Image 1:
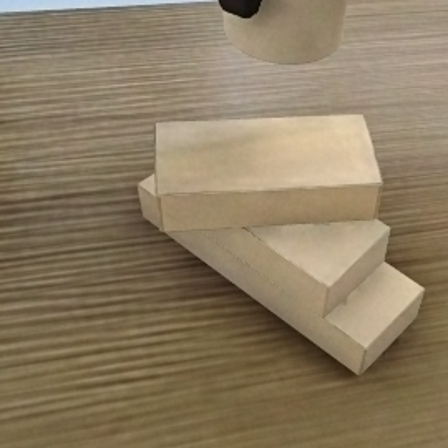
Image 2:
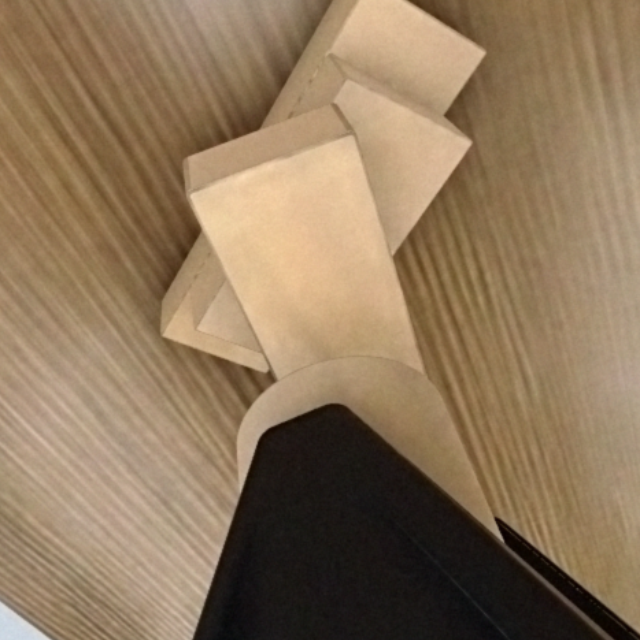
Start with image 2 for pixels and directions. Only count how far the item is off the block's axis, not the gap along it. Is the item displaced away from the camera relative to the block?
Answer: No

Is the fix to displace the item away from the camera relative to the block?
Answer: Yes

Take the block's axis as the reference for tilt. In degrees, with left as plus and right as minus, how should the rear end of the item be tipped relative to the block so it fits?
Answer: -2°

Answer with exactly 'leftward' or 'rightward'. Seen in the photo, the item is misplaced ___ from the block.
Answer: leftward

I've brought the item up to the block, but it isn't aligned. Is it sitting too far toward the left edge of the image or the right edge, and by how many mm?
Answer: The left edge, 3.8 mm

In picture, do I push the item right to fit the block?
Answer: Yes
